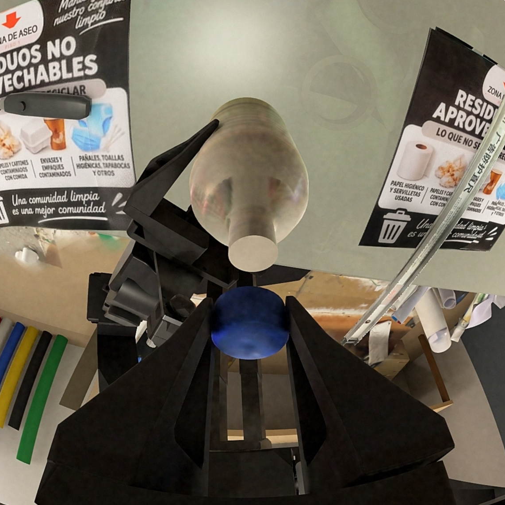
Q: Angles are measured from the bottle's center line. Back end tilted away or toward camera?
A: toward

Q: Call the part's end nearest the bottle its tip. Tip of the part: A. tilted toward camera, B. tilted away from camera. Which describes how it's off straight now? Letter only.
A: B

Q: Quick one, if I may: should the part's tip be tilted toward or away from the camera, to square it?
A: Toward

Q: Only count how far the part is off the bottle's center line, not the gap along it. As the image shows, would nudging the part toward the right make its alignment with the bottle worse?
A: No

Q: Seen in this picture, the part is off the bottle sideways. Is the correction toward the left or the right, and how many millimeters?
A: Toward the right, 3.0 mm

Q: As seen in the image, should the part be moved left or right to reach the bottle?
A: Right

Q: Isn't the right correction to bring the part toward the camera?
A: No

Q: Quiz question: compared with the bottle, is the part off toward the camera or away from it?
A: Toward it

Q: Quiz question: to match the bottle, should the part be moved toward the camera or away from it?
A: Away from it
